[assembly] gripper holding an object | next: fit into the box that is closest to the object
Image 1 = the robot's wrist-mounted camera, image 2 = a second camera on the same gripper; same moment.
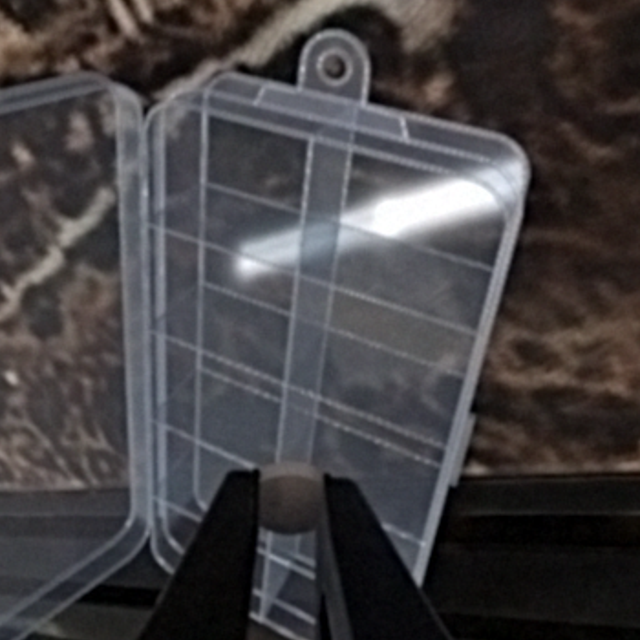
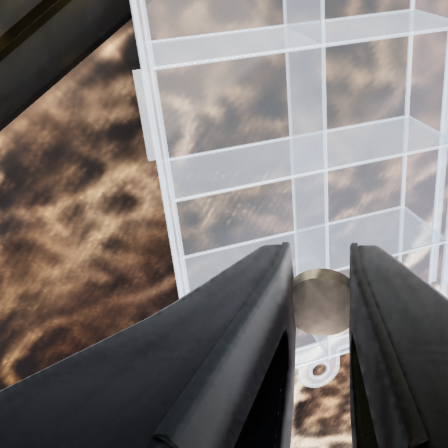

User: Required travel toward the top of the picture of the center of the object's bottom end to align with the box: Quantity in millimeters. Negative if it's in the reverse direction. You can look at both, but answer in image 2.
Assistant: 20.7

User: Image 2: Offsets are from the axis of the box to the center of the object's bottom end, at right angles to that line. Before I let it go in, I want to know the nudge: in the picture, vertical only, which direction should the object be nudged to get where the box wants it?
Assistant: Up

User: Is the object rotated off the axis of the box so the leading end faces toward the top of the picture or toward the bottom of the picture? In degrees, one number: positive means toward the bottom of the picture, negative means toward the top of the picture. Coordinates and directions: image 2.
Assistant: -4.4

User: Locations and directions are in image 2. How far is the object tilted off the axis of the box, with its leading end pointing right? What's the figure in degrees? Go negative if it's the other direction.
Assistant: 25.7
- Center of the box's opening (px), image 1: (354, 463)
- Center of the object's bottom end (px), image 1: (289, 485)
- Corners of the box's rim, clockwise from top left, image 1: (287, 386), (445, 449), (422, 539), (278, 475)
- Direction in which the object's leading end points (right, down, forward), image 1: [0.02, -0.46, 0.89]
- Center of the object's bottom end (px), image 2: (322, 293)
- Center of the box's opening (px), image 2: (247, 124)
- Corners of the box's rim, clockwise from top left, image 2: (156, 70), (321, 47), (324, 168), (176, 198)
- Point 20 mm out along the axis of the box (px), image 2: (285, 163)
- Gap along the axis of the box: 27.3 mm
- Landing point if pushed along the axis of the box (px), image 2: (268, 220)
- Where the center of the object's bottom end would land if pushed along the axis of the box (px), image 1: (355, 374)

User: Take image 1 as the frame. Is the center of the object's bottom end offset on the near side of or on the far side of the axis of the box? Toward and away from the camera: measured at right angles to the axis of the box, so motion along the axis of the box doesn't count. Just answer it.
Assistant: Near side

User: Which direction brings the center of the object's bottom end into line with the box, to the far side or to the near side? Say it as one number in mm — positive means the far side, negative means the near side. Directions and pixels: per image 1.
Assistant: 19.6
